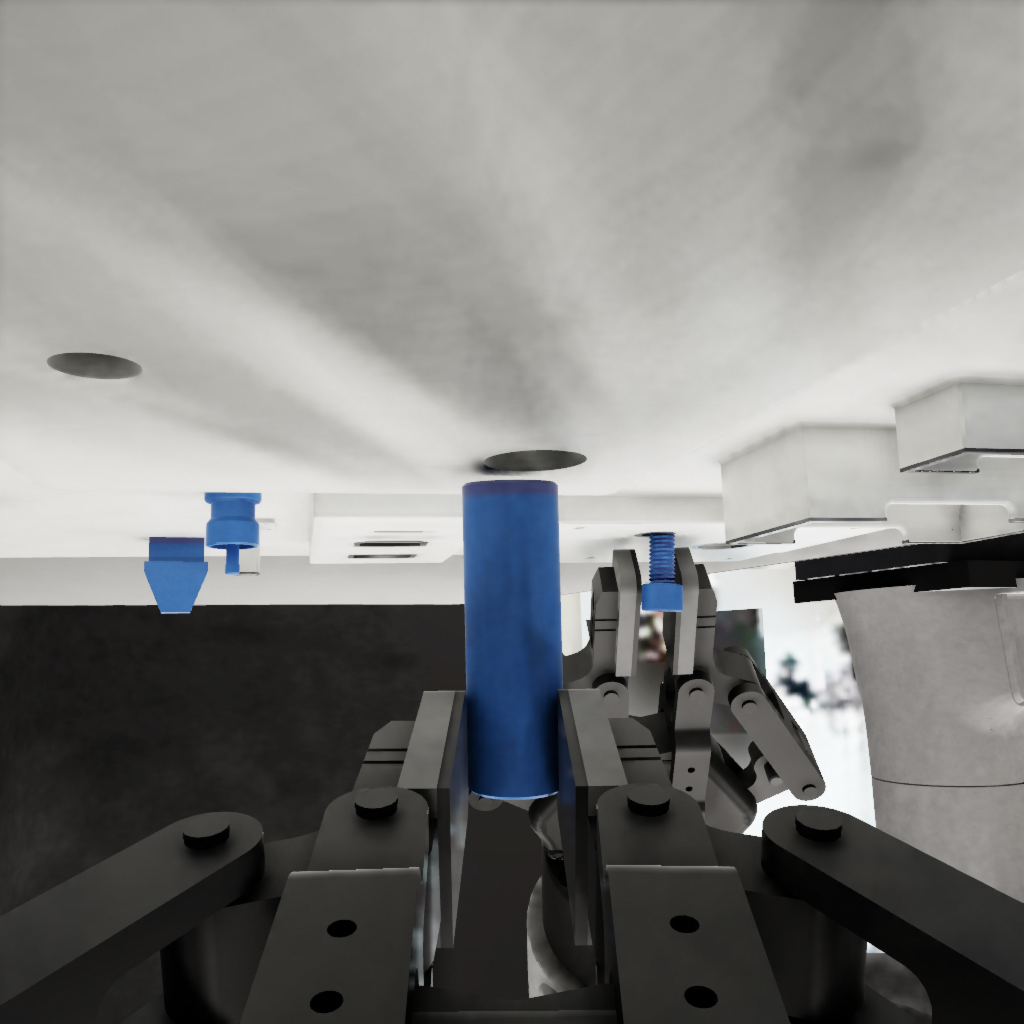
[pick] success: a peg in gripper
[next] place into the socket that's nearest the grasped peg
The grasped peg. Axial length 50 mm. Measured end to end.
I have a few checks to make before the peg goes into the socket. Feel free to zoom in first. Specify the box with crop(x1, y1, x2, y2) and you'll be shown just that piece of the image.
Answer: crop(290, 310, 750, 770)
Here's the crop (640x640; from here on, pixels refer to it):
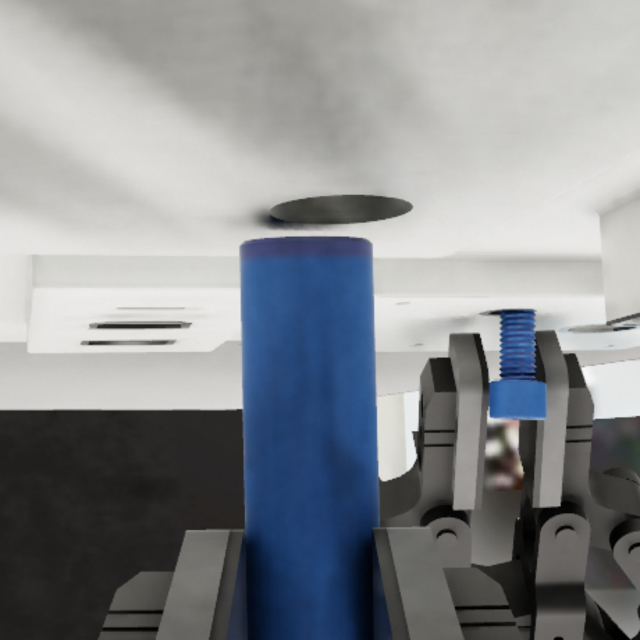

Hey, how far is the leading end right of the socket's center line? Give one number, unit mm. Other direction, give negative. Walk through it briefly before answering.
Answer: Leading end at (305, 241), socket at (341, 211)
Gap along the axis ≈ 2.9 mm
Pushed straight in, it lands at (305, 217)
Its miss has a component of 36.2 px left
Scale that way ≈ 8.4 px/mm
Offset = 36.2 / 8.4 = 4.3 mm
Final answer: -4.3

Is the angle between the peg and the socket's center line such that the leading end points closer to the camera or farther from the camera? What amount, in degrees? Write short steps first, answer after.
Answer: If it were straight, the peg would be seen about 80° from end-on
It's seen about 86° from end-on
Its back end leans 86 - 80 = 6° farther from the camera, so its leading end points closer to the camera
Final answer: 6° closer

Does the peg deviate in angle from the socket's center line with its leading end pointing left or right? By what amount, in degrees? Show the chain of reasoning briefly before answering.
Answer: Leading end at (305, 241)
30 mm back along its center line: (310, 492)
If it were straight, that would be at (313, 494)
The difference has a component of 3.8 px left
At about 8.5 px/mm, that's 3.8 / 8.5 = 0.4 mm
Its back end leans asin(0.4 / 30) = 1° that way, so its leading end points right
Final answer: 1° right

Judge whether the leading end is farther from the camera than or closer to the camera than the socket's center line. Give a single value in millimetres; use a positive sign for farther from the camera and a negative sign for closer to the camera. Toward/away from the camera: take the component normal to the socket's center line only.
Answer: 3.1

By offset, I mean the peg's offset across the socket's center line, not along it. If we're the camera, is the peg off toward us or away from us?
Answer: away from us
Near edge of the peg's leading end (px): (304, 235)
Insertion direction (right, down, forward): [-0.03, -0.99, 0.15]
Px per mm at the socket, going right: 8.5
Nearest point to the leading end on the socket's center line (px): (342, 235)
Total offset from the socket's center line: 5.3 mm
